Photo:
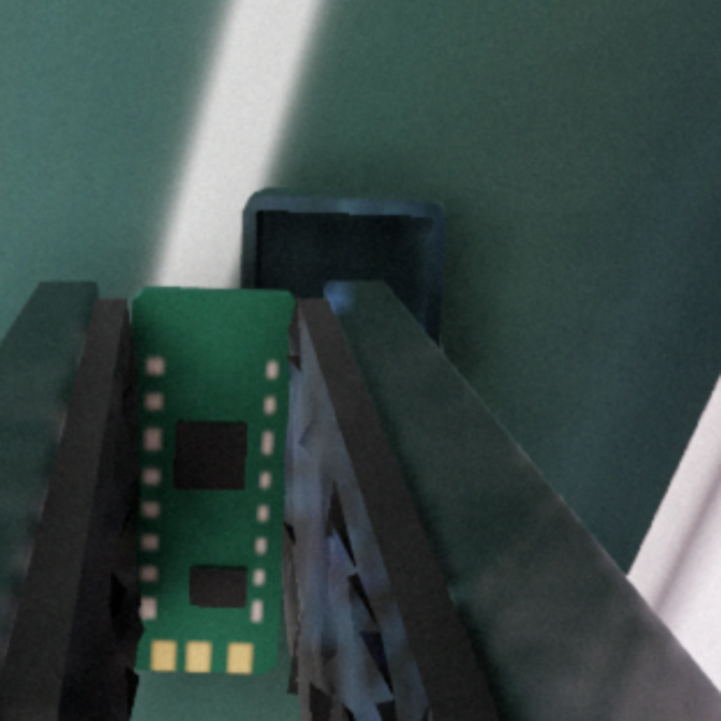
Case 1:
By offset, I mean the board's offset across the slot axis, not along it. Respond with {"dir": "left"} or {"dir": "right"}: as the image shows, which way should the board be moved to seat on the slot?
{"dir": "right"}
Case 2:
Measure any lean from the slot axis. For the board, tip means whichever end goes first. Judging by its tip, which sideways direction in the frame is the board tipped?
Left
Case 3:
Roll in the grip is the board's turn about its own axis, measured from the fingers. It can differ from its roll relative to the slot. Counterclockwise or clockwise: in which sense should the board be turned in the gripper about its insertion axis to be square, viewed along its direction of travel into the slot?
Counterclockwise
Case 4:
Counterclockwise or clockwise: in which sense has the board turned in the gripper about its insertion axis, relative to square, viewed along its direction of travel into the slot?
Clockwise
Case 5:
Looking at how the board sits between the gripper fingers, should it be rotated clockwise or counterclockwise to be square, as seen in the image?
Counterclockwise
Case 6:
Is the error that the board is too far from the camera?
Yes
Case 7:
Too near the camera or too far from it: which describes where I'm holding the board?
Too far from it.
